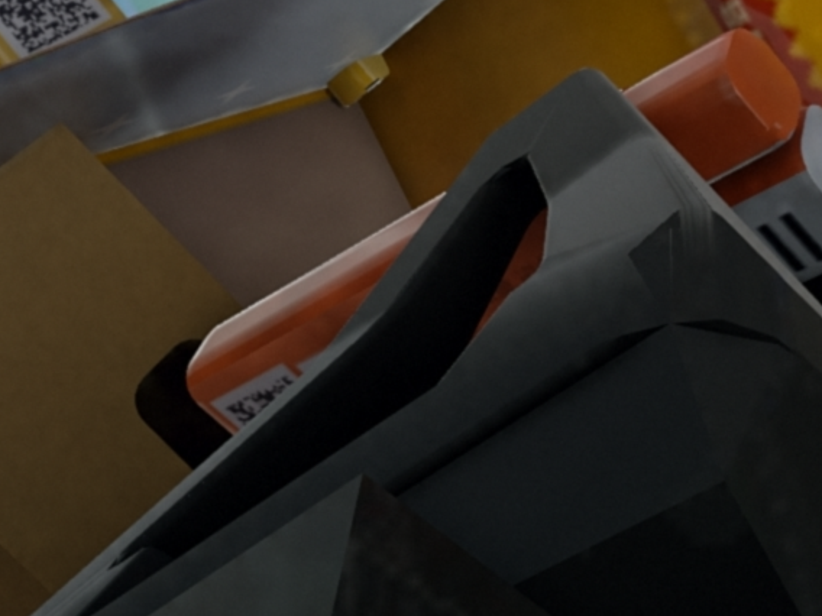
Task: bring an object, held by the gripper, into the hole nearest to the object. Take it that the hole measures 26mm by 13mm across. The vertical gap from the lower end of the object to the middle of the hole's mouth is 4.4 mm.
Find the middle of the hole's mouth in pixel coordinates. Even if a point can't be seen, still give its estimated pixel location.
(234, 437)
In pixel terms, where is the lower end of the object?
(271, 415)
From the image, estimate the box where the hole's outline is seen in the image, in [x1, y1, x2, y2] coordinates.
[121, 326, 338, 551]
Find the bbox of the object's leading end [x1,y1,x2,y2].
[172, 315, 360, 517]
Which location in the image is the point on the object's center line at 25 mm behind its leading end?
(409, 343)
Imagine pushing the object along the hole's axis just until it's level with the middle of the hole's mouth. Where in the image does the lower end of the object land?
(255, 425)
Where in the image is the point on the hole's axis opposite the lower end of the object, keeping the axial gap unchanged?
(250, 427)
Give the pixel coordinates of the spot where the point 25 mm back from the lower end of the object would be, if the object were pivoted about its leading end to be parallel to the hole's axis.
(375, 355)
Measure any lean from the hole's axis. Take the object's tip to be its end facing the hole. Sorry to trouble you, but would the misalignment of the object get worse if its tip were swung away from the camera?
No
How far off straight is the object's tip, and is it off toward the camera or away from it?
12°, toward the camera
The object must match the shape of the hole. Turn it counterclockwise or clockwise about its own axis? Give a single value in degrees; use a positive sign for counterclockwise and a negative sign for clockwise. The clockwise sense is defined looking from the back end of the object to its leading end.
-8
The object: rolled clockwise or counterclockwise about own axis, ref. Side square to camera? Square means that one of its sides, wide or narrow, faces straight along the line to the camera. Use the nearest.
counterclockwise
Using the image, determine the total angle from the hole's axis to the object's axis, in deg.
12
